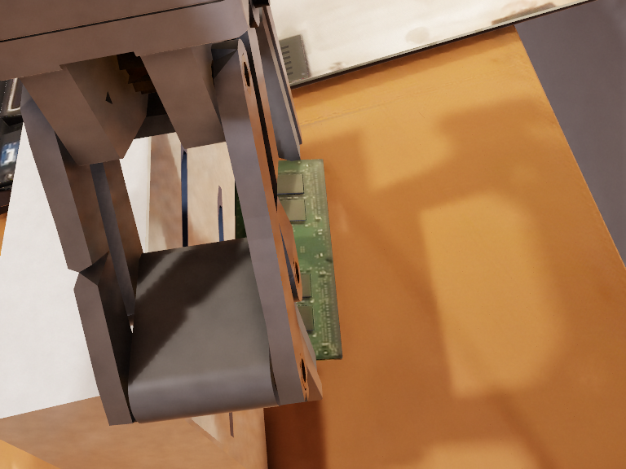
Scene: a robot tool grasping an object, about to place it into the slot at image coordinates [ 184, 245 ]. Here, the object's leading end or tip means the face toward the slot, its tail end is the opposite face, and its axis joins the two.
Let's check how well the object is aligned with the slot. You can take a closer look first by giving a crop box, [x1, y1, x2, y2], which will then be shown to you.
[140, 90, 510, 460]
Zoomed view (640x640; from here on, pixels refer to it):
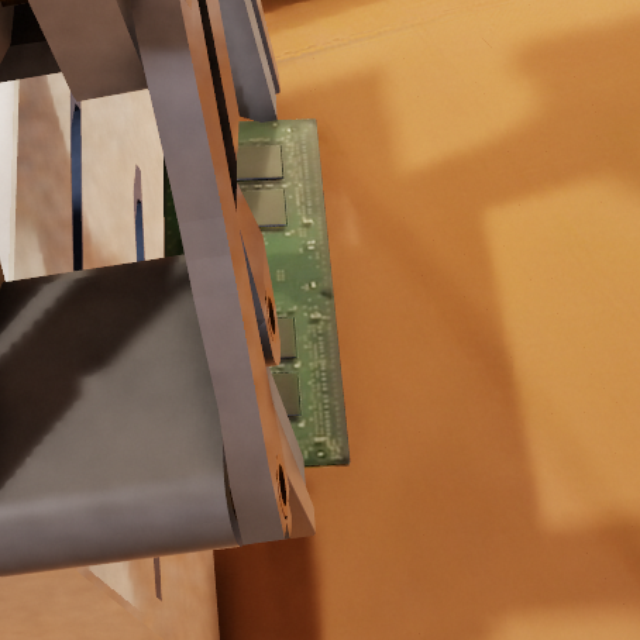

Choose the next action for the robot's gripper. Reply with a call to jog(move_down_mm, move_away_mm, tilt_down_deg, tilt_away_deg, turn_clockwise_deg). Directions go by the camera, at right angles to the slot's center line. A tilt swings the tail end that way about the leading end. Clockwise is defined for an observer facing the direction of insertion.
jog(-5.8, -10.5, -12, -12, 0)

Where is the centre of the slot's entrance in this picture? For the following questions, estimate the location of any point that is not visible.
[77, 269]

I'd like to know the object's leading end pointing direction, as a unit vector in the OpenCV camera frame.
[-1.00, 0.04, -0.06]

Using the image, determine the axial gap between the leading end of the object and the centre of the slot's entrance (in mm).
10.6

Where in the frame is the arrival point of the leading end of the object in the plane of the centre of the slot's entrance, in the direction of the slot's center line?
[105, 297]

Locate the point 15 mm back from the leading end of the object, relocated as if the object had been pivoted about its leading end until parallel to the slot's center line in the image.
[248, 261]
